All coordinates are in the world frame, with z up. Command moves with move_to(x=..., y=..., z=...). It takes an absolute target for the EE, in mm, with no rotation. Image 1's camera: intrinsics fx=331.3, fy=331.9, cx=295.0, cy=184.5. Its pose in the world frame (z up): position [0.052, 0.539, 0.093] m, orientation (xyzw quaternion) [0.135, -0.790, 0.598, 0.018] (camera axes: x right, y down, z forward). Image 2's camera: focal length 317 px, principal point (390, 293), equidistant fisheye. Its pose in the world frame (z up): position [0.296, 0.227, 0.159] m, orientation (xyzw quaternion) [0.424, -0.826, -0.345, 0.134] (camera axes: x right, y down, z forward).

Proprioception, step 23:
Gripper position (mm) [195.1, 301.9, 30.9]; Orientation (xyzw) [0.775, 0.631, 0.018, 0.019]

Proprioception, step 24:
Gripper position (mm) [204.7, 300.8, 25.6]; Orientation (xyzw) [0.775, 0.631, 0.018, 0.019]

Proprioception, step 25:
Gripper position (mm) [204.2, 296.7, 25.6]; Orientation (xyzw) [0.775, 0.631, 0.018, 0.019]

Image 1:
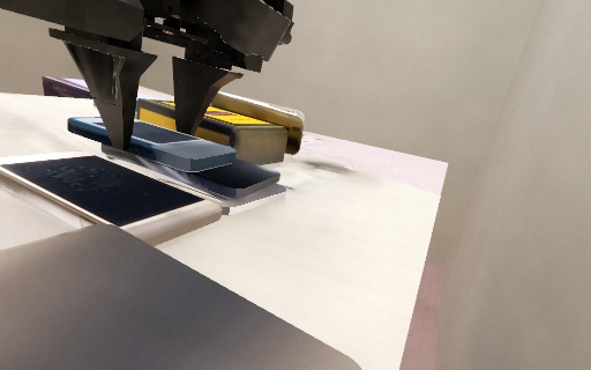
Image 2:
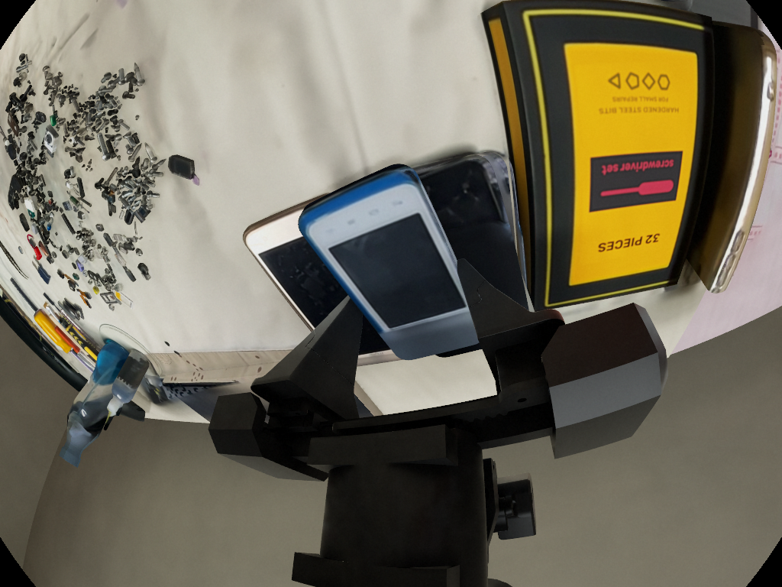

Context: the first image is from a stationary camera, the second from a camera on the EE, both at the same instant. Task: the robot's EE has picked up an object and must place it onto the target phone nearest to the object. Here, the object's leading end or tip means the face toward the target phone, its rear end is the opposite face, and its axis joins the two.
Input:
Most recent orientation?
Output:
[0.775, 0.631, 0.018, 0.019]
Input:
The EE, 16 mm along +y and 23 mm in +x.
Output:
move_to(x=227.2, y=312.7, z=25.6)
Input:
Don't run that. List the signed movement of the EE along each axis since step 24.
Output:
[-0.5, -4.1, 0.0]
